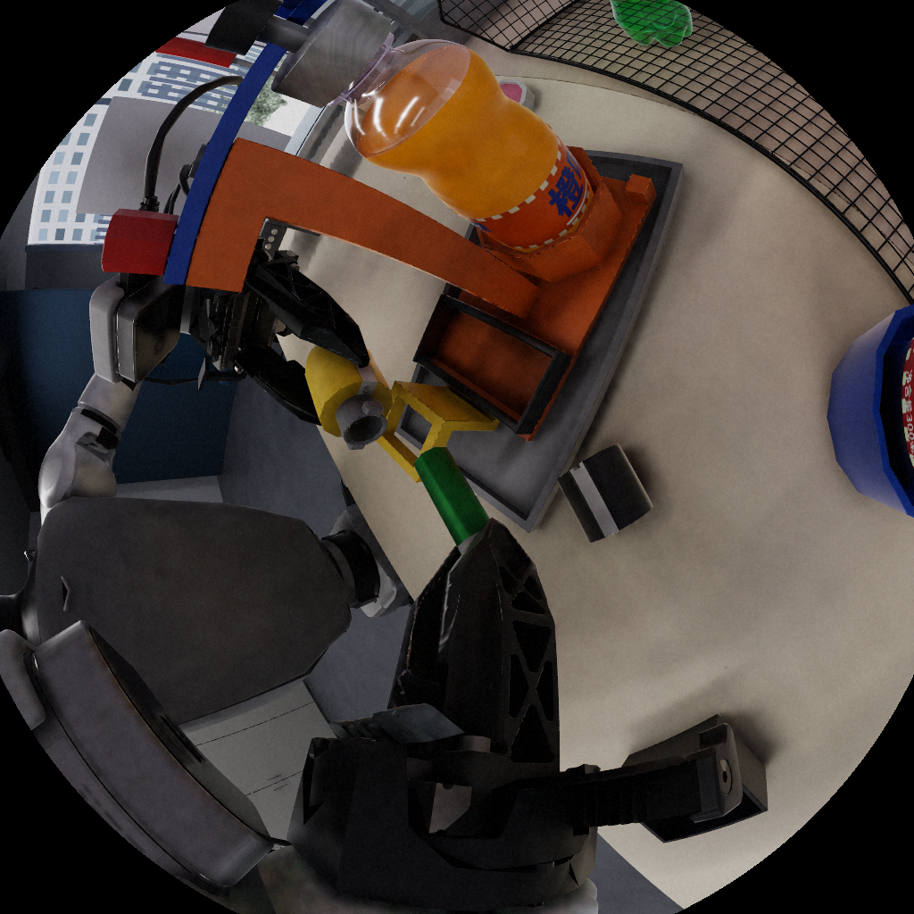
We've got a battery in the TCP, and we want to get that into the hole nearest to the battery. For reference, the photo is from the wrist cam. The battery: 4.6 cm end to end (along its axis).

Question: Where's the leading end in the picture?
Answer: (430, 457)

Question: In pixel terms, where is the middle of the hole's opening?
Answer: (365, 430)

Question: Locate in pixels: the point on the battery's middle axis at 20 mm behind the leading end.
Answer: (454, 500)

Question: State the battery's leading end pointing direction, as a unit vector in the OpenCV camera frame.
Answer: [-0.46, -0.76, 0.45]

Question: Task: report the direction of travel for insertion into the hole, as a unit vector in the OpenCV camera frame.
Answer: [-0.47, -0.76, 0.44]

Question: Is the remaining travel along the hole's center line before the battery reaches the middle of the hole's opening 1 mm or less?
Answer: No

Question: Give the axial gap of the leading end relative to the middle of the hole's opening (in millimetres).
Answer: 26.8

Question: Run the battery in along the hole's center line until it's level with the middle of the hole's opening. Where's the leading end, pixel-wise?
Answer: (403, 408)

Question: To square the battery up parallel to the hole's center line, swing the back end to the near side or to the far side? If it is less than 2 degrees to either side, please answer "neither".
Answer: neither

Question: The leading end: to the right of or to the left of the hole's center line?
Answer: Right

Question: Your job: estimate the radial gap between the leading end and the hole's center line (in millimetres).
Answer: 18.2
